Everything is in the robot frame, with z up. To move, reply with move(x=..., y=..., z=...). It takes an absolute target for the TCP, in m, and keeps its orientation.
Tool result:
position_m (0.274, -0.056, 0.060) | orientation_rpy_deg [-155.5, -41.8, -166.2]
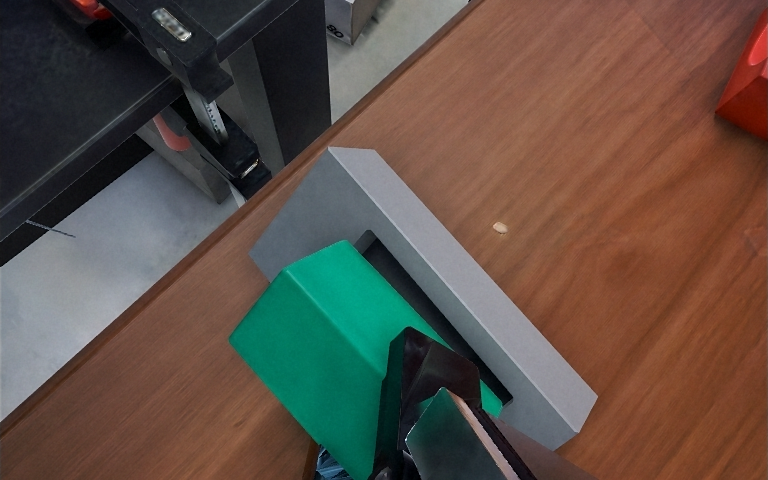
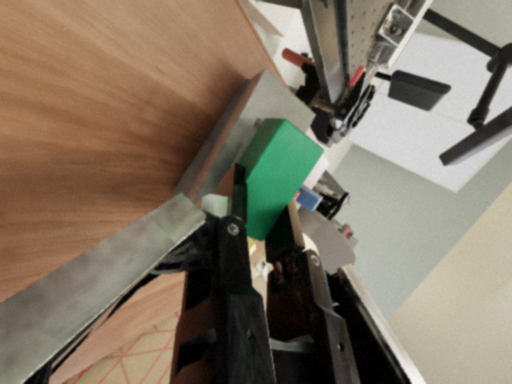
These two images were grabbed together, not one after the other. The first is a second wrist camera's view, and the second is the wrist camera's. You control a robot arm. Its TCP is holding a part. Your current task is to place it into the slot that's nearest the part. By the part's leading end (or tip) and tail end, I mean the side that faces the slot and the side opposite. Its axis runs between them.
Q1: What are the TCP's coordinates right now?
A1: (0.274, -0.056, 0.060)
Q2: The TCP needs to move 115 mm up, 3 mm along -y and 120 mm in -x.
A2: move(x=0.154, y=-0.059, z=0.175)
